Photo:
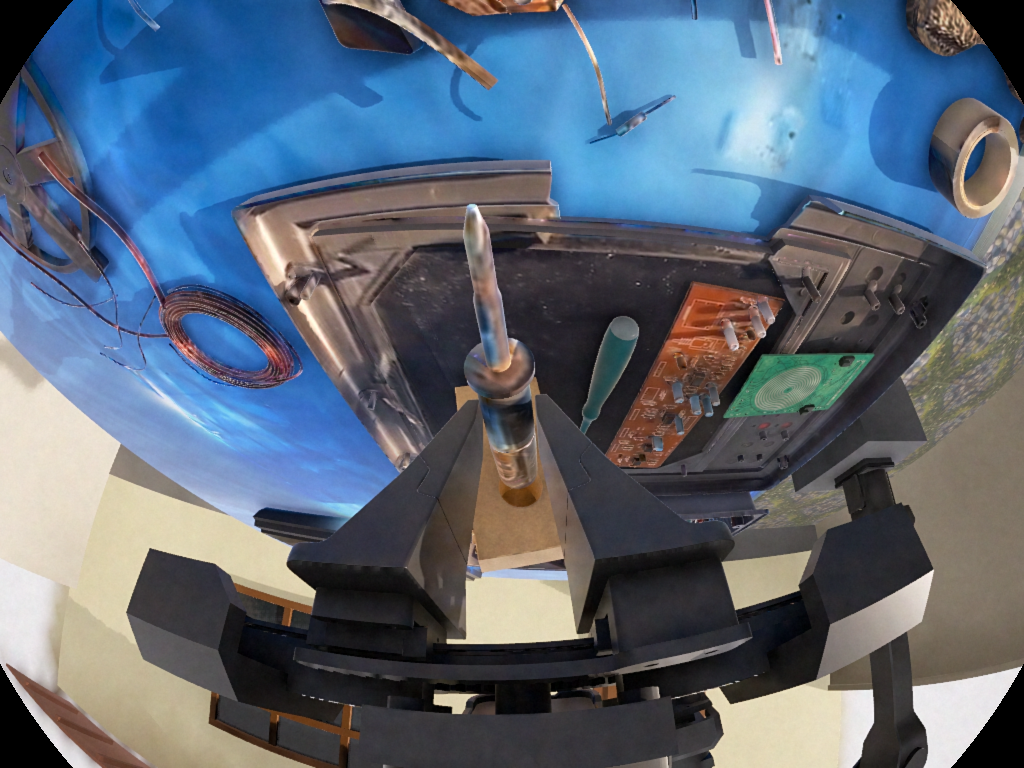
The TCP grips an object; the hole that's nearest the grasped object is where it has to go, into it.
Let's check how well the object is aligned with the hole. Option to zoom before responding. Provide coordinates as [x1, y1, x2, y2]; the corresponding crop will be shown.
[430, 400, 580, 550]
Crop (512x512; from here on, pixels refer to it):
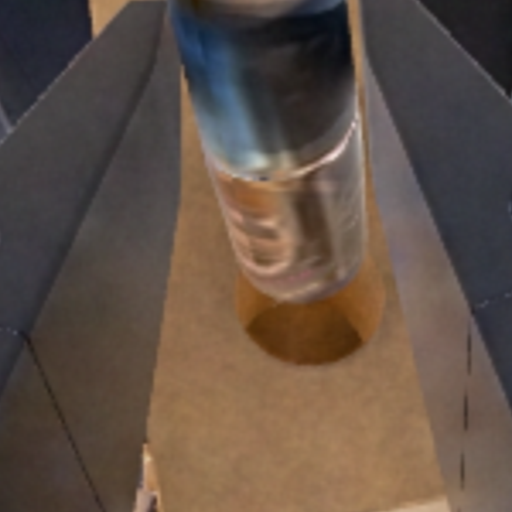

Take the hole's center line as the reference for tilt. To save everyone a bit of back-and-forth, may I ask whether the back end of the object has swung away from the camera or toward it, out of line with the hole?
Toward

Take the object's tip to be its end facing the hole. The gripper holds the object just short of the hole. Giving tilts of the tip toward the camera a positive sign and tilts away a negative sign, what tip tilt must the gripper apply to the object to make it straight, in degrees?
+2°
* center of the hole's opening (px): (309, 294)
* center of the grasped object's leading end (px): (301, 245)
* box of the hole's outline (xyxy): [234, 226, 384, 365]
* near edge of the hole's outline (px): (301, 365)
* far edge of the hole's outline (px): (317, 226)
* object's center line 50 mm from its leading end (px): (268, 61)
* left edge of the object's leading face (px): (237, 240)
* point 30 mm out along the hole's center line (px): (320, 211)
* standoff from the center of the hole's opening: 19.1 mm
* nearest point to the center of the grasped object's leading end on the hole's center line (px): (316, 244)
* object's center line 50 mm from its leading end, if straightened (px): (321, 53)
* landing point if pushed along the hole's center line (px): (296, 295)
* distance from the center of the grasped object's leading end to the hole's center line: 1.9 mm
